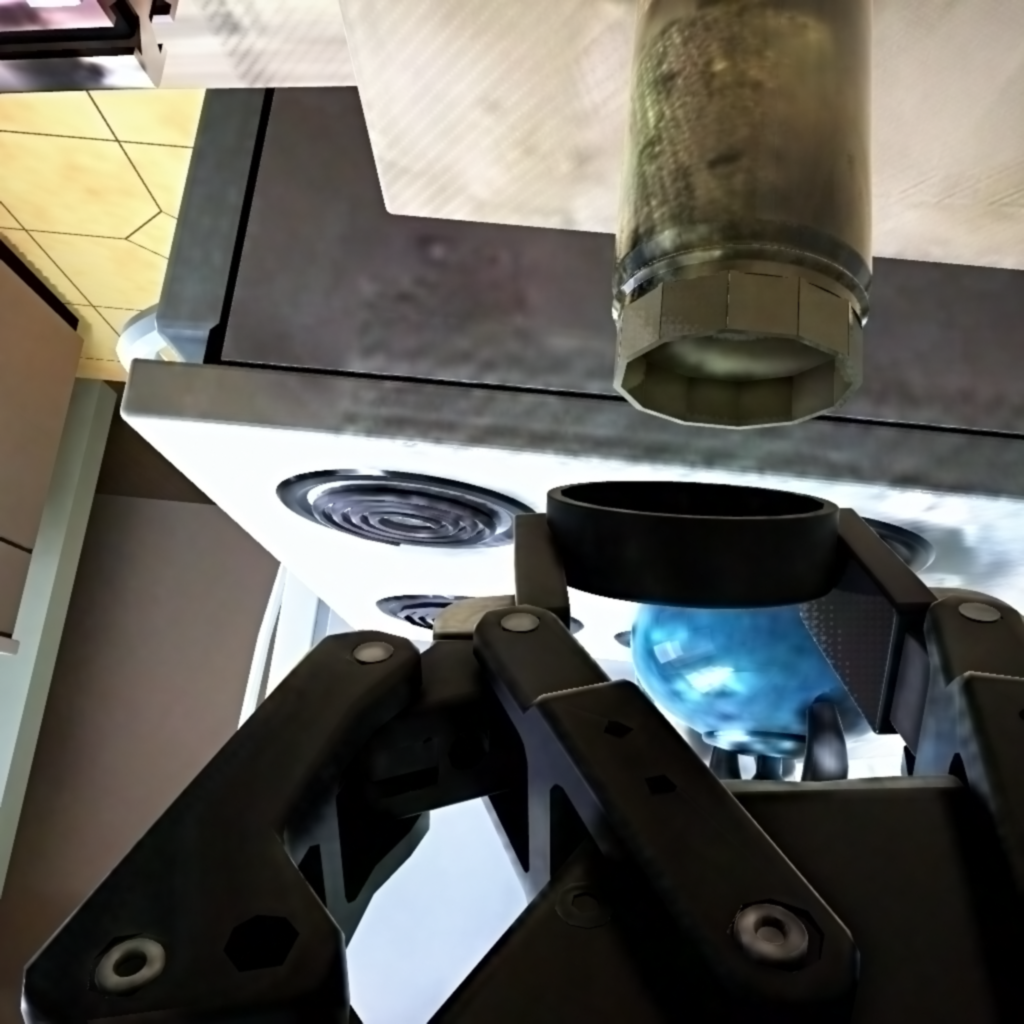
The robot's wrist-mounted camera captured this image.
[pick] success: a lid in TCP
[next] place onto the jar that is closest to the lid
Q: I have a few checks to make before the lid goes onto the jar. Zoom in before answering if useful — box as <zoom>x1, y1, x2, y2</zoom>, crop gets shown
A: <zoom>400, 220, 1000, 820</zoom>
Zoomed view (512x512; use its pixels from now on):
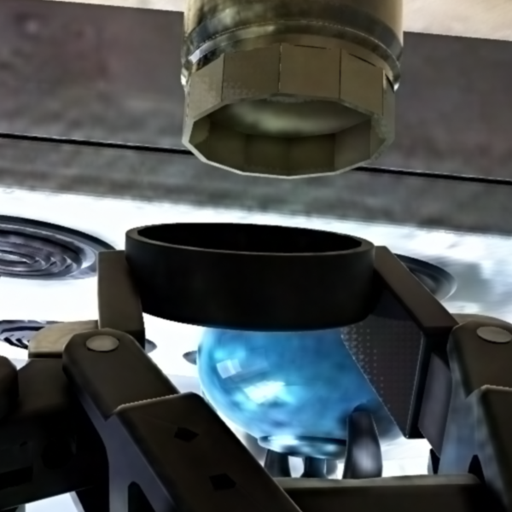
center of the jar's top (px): [284, 140]
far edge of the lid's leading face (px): [250, 223]
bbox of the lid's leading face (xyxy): [125, 222, 374, 255]
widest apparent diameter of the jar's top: 210 px
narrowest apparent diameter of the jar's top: 84 px
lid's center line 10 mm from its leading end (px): [244, 286]
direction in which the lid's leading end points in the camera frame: [0.03, -0.99, -0.15]
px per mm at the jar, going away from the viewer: 2.0
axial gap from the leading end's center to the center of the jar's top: 21 mm
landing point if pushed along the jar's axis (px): [252, 138]
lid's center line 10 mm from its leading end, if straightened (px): [244, 285]

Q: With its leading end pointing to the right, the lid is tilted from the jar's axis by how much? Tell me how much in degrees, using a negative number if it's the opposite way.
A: 1

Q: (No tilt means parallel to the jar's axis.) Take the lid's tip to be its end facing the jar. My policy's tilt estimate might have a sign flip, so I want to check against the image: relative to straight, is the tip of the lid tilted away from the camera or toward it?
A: The tip is tilted toward the camera.

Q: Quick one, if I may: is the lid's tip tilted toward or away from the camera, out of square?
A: Toward
